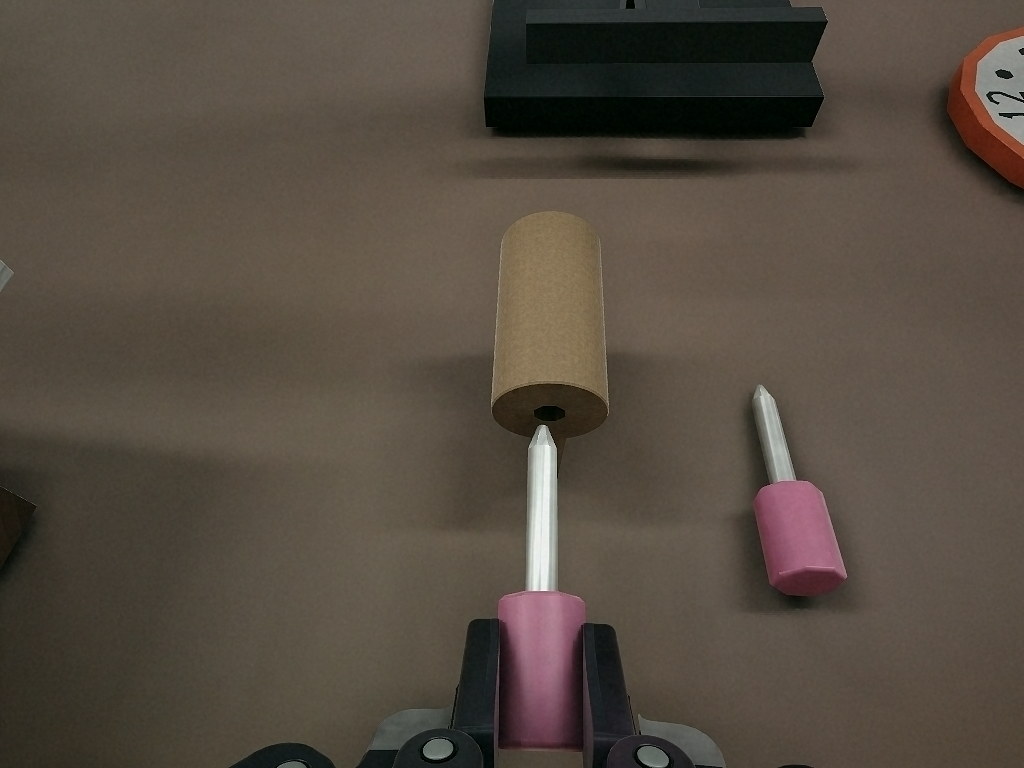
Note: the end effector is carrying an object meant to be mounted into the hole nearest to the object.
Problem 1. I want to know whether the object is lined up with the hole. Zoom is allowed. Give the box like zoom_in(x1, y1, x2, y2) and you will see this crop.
zoom_in(460, 360, 630, 530)
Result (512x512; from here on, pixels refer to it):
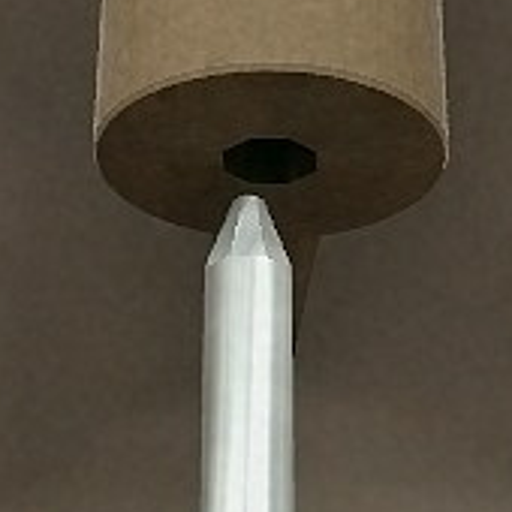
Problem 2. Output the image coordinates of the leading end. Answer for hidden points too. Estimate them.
[248, 199]
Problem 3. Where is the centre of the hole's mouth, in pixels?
[269, 161]
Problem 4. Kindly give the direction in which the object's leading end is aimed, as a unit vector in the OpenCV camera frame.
[0.03, -0.85, 0.53]
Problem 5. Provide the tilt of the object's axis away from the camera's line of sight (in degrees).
61.9°
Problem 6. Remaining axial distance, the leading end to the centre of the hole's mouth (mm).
5 mm
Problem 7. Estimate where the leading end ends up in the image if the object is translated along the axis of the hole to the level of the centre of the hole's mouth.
[249, 148]
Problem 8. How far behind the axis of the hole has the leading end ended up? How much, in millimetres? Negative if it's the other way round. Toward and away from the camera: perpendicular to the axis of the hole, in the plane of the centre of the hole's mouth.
-2
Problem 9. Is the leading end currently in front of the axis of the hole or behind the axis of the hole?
in front
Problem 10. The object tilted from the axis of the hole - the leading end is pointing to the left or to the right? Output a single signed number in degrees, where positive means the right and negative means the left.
-0.4
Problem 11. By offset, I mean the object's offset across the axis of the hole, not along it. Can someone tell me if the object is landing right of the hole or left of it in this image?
It's landing left of it.
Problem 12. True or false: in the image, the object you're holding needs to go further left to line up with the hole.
False
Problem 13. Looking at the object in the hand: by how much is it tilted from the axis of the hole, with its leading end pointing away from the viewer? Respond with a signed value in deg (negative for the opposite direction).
+0.5
